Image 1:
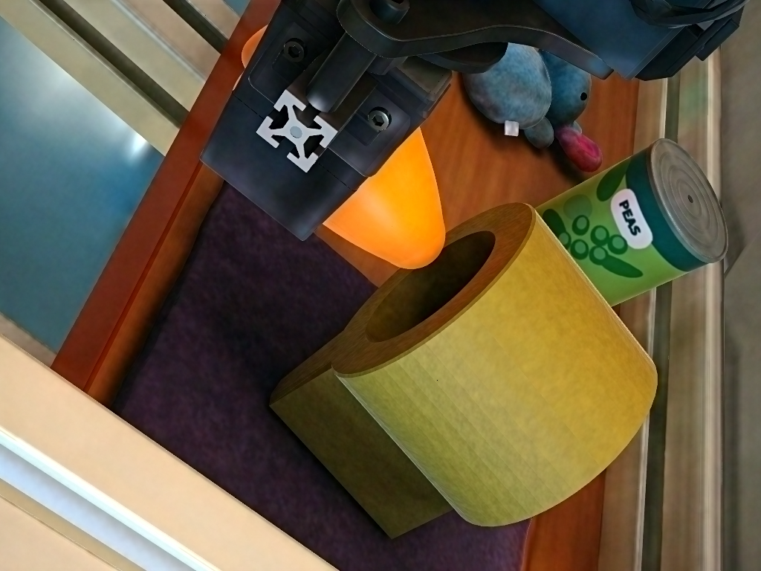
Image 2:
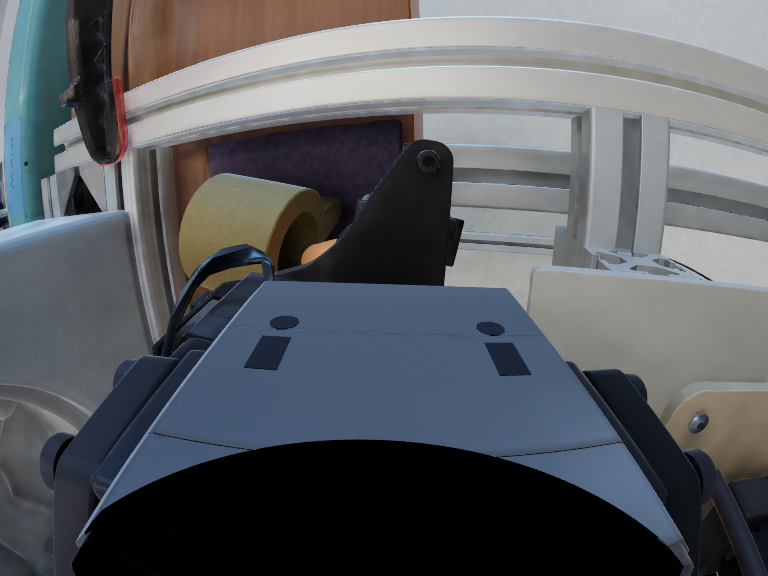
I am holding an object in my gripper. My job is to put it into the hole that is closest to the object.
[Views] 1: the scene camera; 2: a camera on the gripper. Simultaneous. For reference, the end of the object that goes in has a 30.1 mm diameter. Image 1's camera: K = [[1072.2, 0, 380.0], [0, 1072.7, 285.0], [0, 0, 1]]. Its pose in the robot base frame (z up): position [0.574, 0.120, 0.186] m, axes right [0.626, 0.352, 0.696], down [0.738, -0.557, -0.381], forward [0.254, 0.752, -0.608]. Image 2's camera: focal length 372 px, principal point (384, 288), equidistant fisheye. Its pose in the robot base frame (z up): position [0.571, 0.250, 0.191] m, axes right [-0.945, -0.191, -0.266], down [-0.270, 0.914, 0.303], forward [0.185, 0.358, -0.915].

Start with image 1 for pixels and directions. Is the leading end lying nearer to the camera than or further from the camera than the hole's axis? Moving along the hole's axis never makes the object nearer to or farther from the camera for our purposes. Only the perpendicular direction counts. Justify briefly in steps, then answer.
Image 1: leading end at (430, 260), hole at (428, 285)
Image 2: leading end at (303, 257), hole at (299, 252)
Let g be the gap along the axis, d the offset away from image 1's camera, and s the offset to the right in image 1
s ≈ 3.7 mm
In image 1 it looks 3.9 mm out along the axis: 0.96 g + 0.28 d = 3.9
In image 2 it looks 1.7 mm across the axis (down is positive): 0.56 d + 0.83 s = 1.7
Solving: g = 4.8 mm, d = -2.4 mm
Final answer: Nearer

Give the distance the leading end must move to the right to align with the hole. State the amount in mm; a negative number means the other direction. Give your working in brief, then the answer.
Leading end at (430, 260), hole at (428, 285)
Gap along the axis ≈ 4.8 mm
Pushed straight in, it lands at (444, 276)
Its miss has a component of 17.4 px to the right
Scale that way ≈ 4.64 px/mm
Offset = 17.4 / 4.64 = 3.8 mm
Final answer: -3.8

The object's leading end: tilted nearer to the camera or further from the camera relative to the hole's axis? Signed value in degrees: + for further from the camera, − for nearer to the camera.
+6

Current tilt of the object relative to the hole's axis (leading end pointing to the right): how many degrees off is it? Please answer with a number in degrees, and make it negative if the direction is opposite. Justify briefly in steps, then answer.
Leading end at (430, 260)
50 mm back along its center line: (287, 72)
If it were straight, that would be at (278, 75)
The difference has a component of 8.6 px to the right
At about 5.02 px/mm, that's 8.6 / 5.02 = 1.7 mm
Its back end leans asin(1.7 / 50) = 2° that way, so its leading end points to the left
Final answer: -2
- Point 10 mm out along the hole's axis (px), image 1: (400, 251)
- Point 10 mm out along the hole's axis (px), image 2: (319, 258)
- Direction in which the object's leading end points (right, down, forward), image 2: [-0.93, -0.24, 0.29]
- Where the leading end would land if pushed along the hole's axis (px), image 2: (294, 255)
